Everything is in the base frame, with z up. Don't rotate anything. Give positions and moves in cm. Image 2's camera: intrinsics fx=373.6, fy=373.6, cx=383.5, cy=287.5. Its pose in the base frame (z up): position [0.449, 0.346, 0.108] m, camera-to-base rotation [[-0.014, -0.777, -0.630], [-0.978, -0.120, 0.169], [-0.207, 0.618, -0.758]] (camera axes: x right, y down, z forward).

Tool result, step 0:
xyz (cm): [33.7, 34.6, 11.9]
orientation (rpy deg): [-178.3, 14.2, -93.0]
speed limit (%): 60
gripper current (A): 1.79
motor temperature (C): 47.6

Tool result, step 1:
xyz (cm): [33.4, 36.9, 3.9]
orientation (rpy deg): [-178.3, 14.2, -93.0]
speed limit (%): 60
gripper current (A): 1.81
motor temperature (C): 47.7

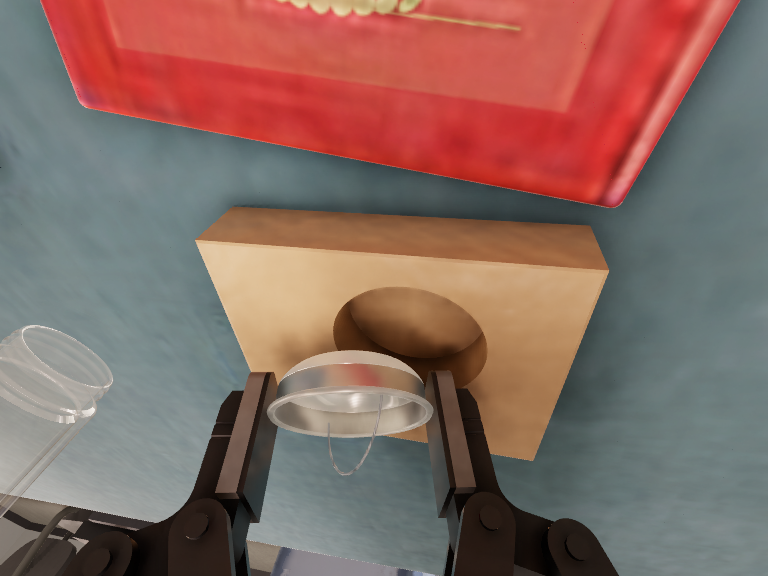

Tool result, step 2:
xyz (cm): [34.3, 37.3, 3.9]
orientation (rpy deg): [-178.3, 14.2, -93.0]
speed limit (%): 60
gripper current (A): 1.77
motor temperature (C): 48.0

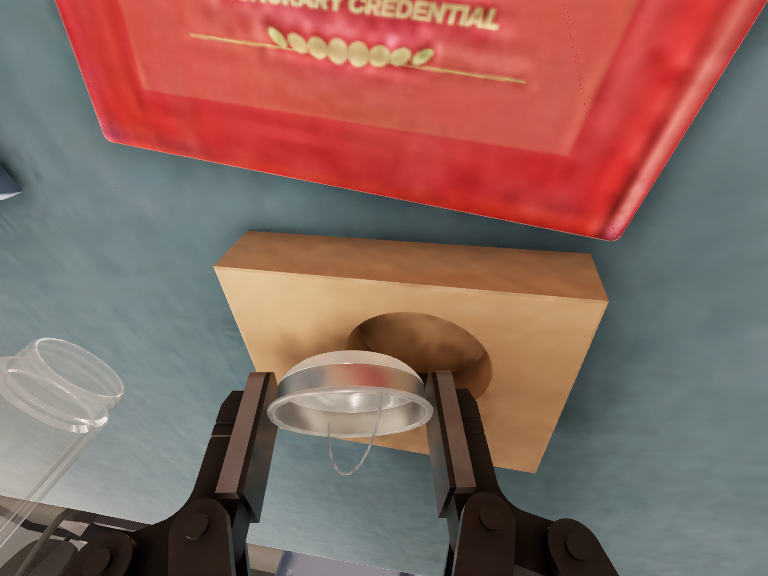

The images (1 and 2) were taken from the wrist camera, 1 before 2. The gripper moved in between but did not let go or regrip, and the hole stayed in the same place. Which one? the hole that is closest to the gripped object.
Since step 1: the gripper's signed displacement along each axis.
[0.9, 0.4, 0.0]
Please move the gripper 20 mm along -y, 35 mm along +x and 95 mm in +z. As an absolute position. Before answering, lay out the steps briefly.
Now at [34.3, 37.3, 3.9]
Move by [3.5, -2.0, 9.5]
x: 34.3 + 3.5 = 37.8
y: 37.3 - 2.0 = 35.3
z: 3.9 + 9.5 = 13.4
Final answer: [37.8, 35.3, 13.4]
